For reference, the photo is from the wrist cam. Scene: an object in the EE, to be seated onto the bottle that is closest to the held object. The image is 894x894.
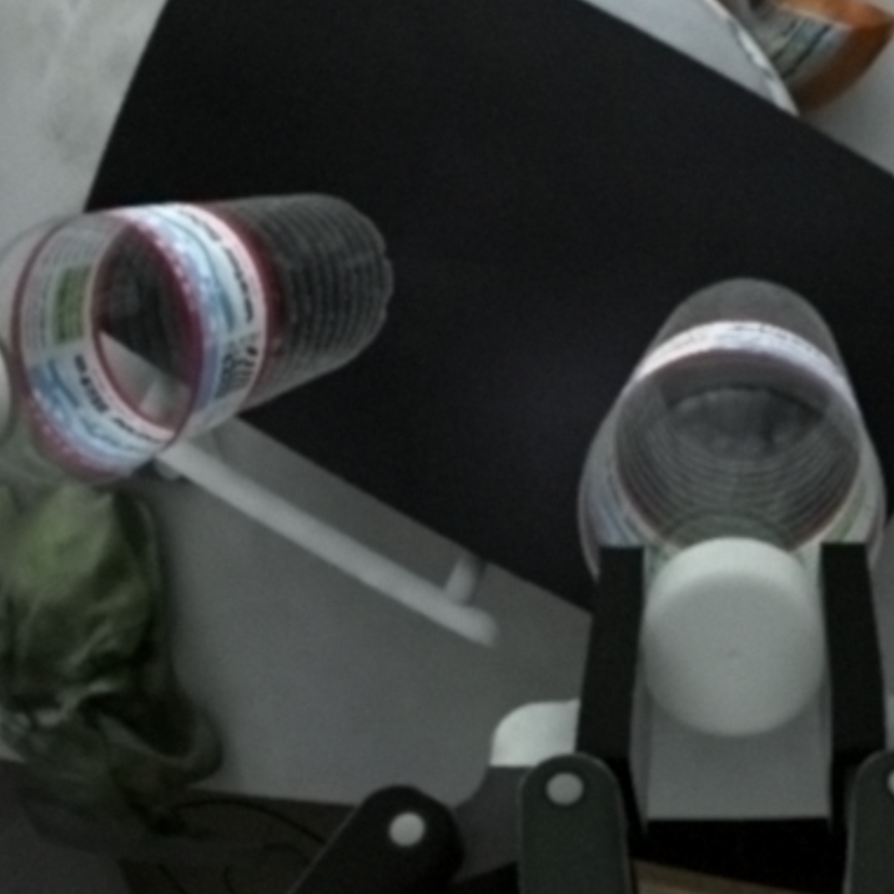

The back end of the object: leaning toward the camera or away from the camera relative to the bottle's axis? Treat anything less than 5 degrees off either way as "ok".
ok
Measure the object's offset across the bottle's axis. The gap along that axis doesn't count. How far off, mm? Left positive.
-2.1 mm
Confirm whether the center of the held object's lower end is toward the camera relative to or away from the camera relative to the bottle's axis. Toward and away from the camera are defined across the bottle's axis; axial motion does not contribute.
Toward
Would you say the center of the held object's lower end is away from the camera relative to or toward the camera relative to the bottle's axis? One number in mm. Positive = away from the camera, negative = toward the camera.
-1.7
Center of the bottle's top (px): [723, 586]
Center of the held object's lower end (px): [734, 624]
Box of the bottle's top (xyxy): [640, 506, 807, 659]
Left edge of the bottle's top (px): [639, 579]
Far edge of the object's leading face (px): [729, 704]
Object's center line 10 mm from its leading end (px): [733, 654]
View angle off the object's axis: 25 degrees
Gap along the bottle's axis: 17.4 mm
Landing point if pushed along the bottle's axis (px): [736, 577]
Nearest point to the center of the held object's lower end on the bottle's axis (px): [719, 634]
